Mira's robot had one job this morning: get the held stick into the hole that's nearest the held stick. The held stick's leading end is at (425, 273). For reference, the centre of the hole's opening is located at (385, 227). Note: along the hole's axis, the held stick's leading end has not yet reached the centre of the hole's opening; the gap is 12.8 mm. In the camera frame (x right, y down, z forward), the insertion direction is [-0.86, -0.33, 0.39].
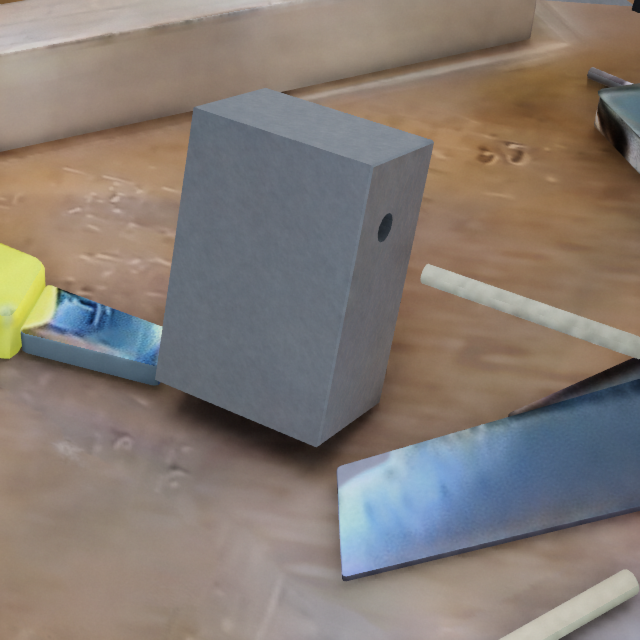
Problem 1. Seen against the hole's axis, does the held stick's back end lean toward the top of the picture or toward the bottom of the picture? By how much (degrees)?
Up, 0.3°

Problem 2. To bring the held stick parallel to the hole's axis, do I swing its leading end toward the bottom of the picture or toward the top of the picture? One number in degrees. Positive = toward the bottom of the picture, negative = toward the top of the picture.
-0.3

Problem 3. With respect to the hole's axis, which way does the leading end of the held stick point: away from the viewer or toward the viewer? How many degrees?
0.0°

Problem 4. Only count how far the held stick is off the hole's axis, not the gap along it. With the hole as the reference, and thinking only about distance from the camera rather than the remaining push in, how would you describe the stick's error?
Further from the camera than the target

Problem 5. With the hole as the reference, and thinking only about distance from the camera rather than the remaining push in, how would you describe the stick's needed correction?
Closer to the camera

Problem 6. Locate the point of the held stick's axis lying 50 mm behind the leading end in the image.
(628, 344)

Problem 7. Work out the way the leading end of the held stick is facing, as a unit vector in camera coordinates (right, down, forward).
[-0.86, -0.32, 0.39]

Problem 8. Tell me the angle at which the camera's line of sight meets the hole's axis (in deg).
68.5°

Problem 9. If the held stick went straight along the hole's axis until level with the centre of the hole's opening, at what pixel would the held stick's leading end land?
(376, 256)

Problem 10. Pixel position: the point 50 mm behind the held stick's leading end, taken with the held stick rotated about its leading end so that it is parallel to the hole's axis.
(628, 345)

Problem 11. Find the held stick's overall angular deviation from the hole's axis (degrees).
0.3°
